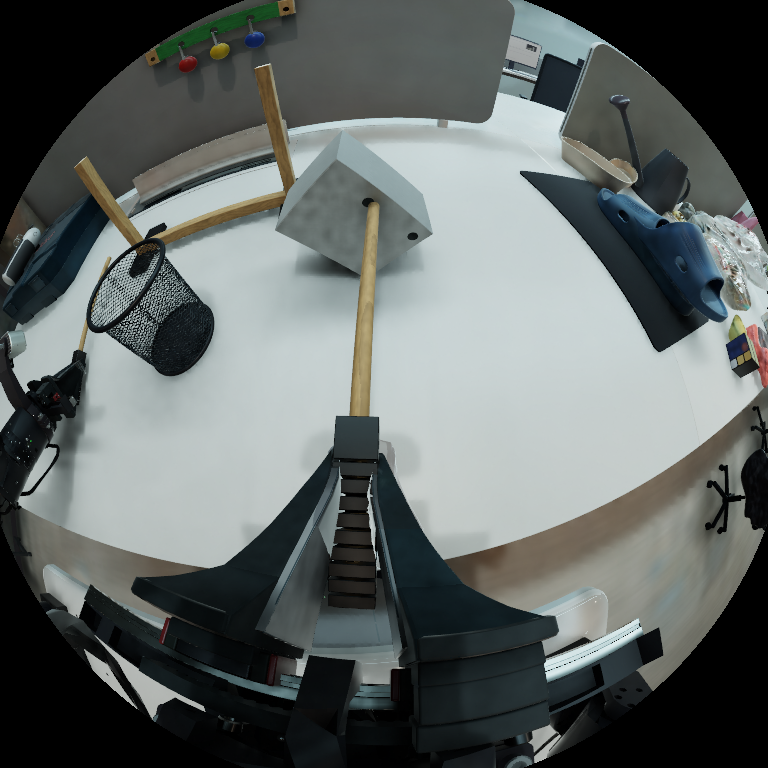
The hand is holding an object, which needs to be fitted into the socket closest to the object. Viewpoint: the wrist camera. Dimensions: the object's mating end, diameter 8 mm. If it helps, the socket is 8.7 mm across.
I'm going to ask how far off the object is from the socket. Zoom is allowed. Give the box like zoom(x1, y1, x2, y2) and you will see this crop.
zoom(320, 150, 420, 250)
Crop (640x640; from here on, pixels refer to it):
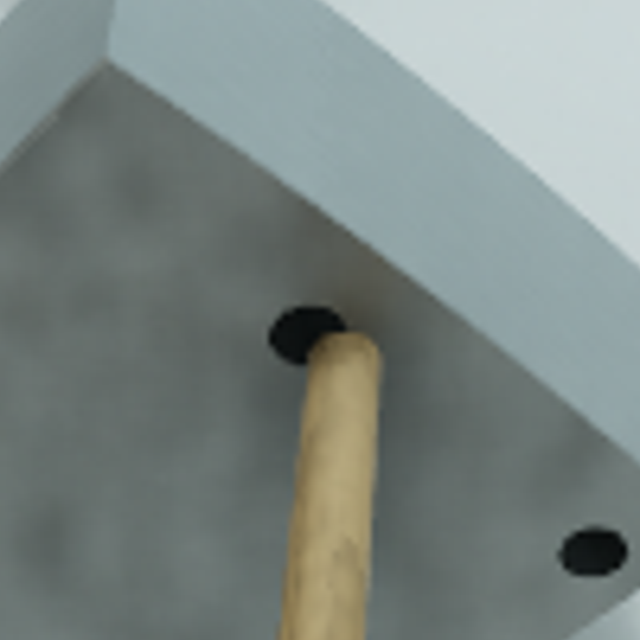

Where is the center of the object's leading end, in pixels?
(345, 356)

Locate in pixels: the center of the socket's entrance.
(308, 336)

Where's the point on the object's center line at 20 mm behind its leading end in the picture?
(337, 446)

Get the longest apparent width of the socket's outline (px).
79 px

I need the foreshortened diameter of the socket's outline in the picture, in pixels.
61 px

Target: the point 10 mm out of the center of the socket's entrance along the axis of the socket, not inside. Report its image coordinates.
(309, 384)

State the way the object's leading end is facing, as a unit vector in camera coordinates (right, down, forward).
[0.02, -0.91, 0.41]

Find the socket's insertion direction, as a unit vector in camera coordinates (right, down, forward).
[-0.05, -0.94, 0.34]

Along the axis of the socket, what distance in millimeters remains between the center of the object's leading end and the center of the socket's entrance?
0.6 mm

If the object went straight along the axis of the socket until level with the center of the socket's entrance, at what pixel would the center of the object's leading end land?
(345, 353)

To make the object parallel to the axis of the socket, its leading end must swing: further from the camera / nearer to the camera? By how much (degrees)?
nearer, 5 deg

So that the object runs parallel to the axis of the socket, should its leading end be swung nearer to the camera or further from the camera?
nearer

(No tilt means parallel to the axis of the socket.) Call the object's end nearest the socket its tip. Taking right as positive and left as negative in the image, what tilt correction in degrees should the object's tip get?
-4°

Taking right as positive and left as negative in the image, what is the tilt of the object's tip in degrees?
4°

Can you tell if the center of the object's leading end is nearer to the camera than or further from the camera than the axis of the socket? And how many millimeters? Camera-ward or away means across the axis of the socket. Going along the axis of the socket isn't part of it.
further, 2.6 mm
